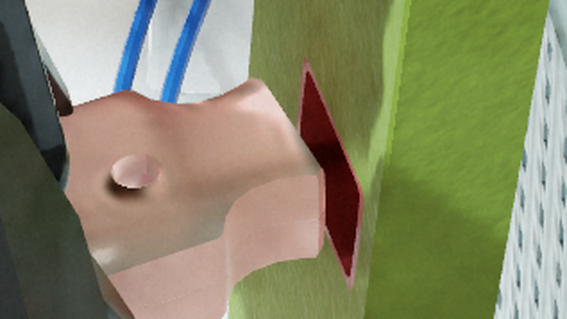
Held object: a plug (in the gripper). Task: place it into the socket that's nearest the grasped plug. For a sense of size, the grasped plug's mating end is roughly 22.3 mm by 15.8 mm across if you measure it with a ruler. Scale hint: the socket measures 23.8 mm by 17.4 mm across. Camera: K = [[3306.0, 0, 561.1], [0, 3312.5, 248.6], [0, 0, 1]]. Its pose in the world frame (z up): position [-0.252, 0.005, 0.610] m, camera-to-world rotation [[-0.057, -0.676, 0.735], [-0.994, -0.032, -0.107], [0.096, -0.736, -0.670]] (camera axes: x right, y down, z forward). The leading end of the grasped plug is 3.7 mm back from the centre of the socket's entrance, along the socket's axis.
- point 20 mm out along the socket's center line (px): (180, 199)
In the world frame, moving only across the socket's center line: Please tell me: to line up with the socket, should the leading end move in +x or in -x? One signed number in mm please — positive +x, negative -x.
-2.5
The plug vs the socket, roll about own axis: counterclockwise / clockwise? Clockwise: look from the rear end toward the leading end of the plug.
counterclockwise
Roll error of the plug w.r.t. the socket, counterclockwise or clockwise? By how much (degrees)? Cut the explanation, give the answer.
6° counterclockwise
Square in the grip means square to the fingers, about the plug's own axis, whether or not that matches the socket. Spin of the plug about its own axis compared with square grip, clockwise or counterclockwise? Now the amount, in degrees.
8° counterclockwise
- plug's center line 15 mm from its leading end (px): (189, 192)
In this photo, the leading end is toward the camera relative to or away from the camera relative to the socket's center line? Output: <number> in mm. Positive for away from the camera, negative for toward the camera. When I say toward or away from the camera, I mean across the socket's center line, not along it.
1.7
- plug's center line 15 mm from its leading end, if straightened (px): (184, 182)
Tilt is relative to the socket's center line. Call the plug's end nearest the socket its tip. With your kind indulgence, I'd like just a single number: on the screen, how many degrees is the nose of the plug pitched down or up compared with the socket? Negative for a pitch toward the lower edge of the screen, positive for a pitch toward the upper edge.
+5°
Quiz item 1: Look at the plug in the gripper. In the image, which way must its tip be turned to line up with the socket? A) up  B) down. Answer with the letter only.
B
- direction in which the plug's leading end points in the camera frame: [0.88, -0.25, 0.39]
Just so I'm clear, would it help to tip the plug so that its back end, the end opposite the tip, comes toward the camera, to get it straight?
No
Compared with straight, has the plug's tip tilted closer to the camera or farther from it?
Farther from the camera.
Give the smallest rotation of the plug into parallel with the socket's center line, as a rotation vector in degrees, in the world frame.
[0, 0, -7]
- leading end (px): (295, 164)
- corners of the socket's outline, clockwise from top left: (306, 64), (361, 193), (349, 283), (297, 155)
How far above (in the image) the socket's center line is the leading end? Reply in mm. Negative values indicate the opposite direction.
2.0
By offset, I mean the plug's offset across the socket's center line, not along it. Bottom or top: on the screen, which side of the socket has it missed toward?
top
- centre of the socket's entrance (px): (328, 173)
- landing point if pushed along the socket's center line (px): (322, 159)
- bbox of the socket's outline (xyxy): [297, 64, 361, 283]
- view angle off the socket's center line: 75°
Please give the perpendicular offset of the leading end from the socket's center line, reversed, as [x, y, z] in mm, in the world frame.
[-2.5, -0.8, -0.3]
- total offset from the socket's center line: 2.6 mm
